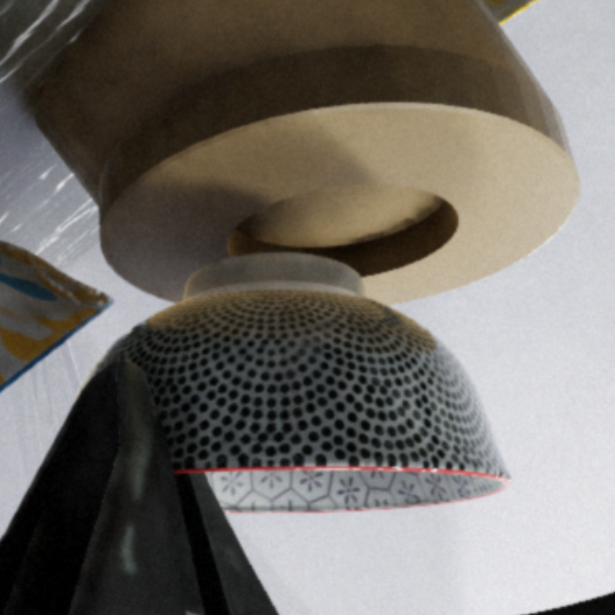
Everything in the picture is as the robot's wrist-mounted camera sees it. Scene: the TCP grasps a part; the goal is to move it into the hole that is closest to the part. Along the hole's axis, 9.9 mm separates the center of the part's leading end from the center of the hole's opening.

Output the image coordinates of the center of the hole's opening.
[343, 239]

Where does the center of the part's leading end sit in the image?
[274, 285]

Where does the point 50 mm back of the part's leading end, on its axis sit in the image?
[277, 468]

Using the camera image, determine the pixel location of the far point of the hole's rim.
[344, 279]

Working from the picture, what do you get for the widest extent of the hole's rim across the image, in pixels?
233 px

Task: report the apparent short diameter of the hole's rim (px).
93 px

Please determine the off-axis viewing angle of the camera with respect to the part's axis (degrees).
69.4 degrees

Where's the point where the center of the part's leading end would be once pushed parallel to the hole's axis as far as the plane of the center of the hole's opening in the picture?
[271, 252]

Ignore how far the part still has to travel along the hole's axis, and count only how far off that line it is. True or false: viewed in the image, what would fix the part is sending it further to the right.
True

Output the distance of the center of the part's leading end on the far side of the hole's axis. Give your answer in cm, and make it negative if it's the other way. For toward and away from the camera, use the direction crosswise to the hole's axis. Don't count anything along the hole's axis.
+0.30

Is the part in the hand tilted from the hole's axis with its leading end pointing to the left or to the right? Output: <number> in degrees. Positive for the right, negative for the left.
+4.4
